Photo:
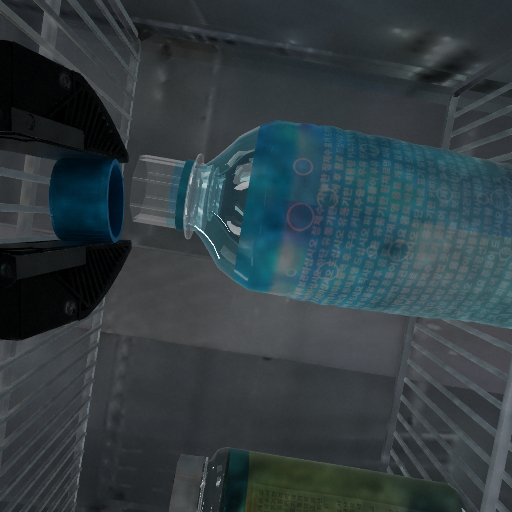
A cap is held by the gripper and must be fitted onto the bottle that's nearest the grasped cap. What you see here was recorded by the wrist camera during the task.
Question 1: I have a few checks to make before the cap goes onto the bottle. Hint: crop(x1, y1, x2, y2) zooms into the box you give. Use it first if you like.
crop(0, 130, 200, 330)
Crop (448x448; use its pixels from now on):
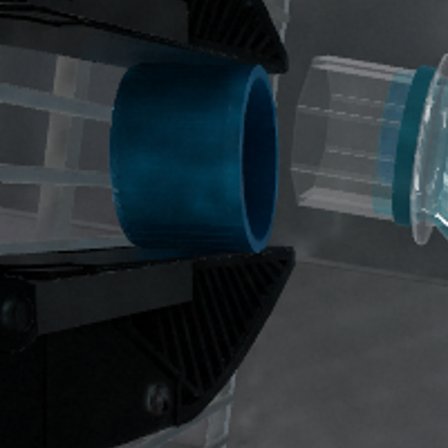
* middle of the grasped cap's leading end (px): [261, 160]
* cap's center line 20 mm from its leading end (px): [138, 156]
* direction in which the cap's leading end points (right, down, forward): [1.00, 0.02, 0.10]
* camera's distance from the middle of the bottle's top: 18.3 cm
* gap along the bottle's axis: 8 mm
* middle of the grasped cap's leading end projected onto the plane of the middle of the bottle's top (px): [307, 168]
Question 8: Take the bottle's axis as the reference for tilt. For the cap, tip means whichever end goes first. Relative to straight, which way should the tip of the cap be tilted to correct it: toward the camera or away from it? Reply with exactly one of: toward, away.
toward
